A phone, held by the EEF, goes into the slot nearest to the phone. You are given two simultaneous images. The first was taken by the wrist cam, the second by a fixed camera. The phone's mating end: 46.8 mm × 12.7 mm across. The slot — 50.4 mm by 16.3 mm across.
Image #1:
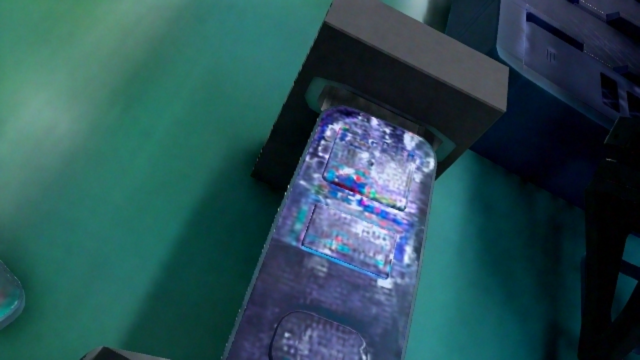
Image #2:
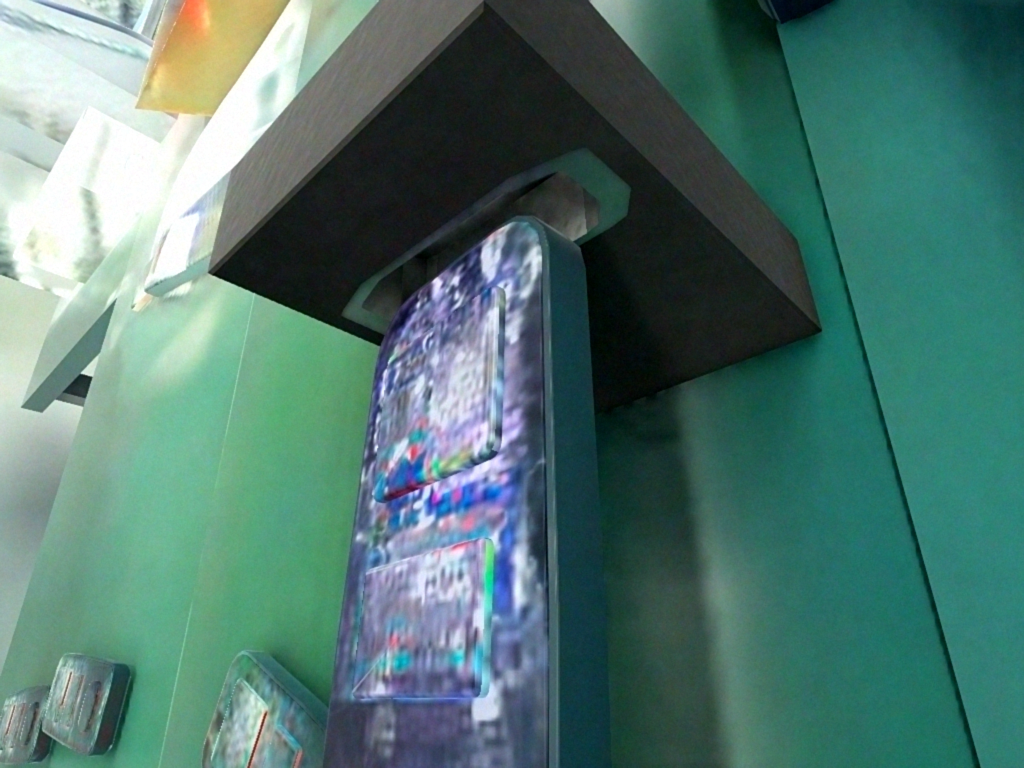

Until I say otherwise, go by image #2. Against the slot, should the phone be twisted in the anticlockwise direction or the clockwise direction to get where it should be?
clockwise

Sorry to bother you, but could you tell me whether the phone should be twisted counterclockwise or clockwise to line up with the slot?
Clockwise

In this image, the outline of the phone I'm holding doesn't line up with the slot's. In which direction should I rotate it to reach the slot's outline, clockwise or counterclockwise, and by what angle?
Clockwise, 6°.

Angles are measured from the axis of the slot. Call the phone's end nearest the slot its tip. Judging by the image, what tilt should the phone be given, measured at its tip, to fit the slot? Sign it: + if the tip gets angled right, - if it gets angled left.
-2°

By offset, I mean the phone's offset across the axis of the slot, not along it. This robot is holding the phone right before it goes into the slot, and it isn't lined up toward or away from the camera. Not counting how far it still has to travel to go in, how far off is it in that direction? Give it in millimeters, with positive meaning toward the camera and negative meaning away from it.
+1 mm

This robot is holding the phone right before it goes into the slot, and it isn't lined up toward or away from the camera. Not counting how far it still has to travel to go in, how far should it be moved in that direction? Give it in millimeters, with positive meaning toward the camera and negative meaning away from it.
-1 mm
